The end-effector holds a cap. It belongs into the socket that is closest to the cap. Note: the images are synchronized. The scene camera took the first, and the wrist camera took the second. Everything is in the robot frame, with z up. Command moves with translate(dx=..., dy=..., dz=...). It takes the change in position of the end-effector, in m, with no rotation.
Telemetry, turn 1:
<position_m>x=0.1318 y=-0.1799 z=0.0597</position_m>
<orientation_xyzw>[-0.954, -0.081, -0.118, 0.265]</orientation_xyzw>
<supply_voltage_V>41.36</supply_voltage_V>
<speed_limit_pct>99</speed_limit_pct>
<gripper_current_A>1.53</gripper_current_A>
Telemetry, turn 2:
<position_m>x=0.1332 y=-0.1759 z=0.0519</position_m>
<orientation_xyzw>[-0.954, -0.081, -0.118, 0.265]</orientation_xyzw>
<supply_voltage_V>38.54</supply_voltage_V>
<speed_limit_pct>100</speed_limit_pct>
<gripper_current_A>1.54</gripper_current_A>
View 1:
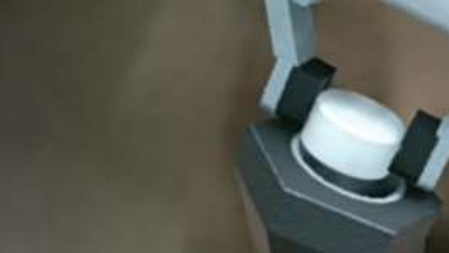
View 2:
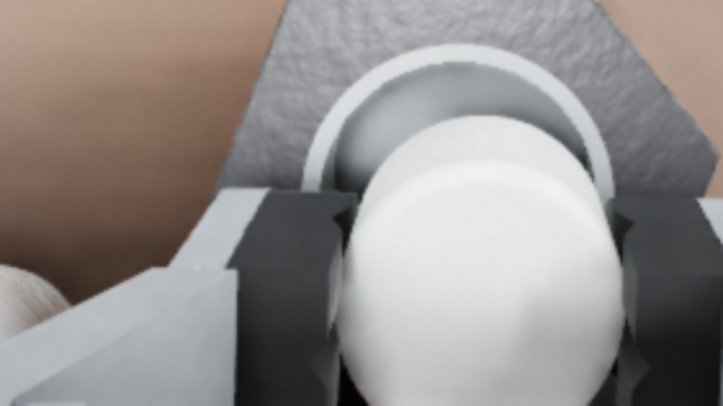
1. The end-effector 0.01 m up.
translate(dx=0.0000, dy=0.0000, dz=0.0100)
